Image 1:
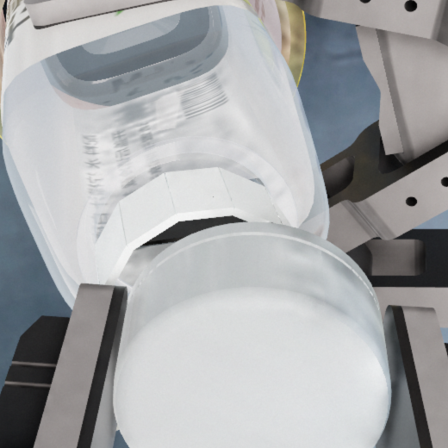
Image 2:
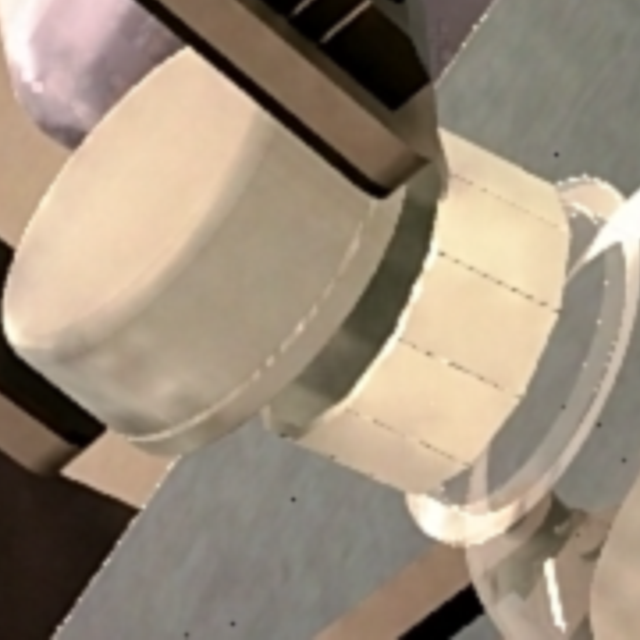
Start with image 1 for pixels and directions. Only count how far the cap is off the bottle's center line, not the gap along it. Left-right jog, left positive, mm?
5.4 mm

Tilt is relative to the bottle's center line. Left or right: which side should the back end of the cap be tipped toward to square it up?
Right

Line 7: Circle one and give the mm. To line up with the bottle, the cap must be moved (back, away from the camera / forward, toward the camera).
Forward, toward the camera, 3.2 mm
